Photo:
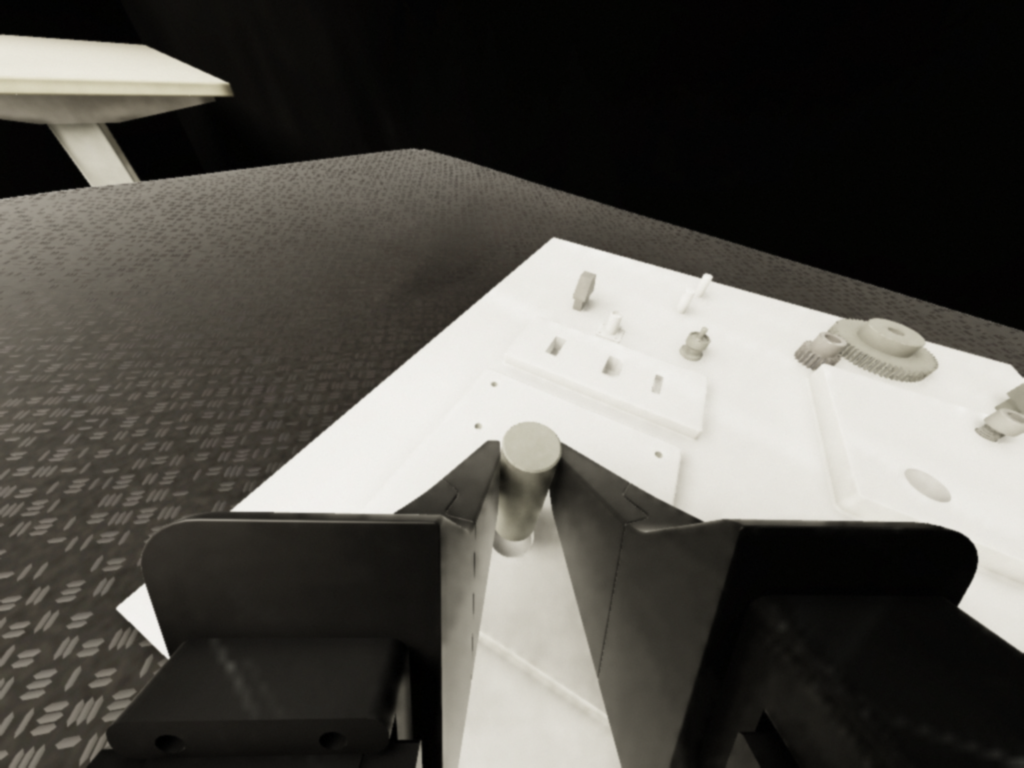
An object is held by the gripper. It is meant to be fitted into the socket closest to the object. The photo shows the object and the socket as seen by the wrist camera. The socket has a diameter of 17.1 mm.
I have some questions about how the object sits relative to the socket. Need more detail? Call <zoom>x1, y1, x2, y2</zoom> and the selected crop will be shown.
<zoom>420, 420, 610, 610</zoom>
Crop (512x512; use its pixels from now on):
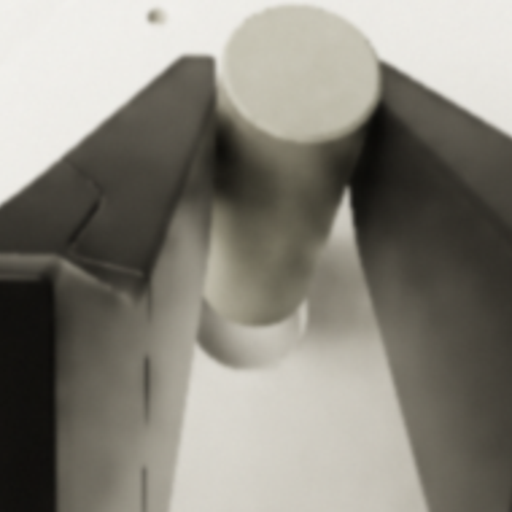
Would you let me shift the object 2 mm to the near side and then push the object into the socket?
Yes. It's already straight, so go ahead.
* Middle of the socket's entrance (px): (246, 304)
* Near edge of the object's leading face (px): (241, 326)
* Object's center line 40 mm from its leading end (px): (290, 116)
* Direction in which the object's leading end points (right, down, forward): [-0.09, 0.69, 0.72]
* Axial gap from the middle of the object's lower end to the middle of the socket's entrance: 8 mm
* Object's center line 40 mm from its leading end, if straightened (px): (287, 111)
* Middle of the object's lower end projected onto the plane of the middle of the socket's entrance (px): (249, 289)
